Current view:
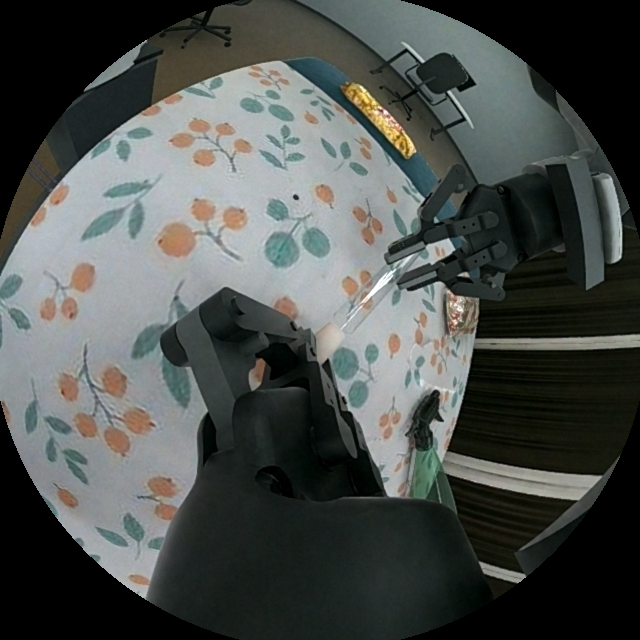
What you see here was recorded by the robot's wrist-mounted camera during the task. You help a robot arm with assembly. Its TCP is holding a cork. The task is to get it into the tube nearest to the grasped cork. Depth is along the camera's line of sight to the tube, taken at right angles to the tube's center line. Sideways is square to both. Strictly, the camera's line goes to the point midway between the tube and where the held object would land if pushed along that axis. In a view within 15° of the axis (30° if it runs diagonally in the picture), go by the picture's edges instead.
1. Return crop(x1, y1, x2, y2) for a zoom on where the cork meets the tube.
crop(280, 280, 380, 380)
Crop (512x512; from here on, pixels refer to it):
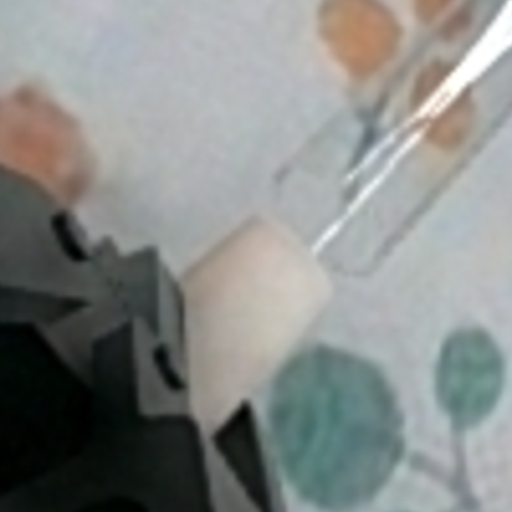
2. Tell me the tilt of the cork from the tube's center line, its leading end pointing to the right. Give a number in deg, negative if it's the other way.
+1
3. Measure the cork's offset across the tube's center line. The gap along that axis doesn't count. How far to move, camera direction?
3.2 mm toward the camera.
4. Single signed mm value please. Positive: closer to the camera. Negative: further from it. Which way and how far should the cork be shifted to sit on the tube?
3.2
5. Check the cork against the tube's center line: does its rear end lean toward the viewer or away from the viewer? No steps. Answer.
Away
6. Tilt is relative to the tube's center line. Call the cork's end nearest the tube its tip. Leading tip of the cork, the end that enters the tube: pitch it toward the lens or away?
Away
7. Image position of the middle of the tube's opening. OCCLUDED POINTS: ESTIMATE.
[323, 221]
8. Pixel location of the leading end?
[291, 256]
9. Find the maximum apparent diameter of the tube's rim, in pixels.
125
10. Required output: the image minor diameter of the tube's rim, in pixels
67
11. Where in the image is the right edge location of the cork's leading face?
[332, 298]
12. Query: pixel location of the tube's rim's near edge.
[348, 196]
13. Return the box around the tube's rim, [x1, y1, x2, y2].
[274, 171, 375, 269]
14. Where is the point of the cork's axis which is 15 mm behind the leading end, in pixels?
[215, 331]
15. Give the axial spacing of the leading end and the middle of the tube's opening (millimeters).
5.8
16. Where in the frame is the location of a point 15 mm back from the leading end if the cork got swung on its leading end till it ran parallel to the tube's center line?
[223, 327]
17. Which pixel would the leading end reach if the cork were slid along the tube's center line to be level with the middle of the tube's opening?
[316, 231]
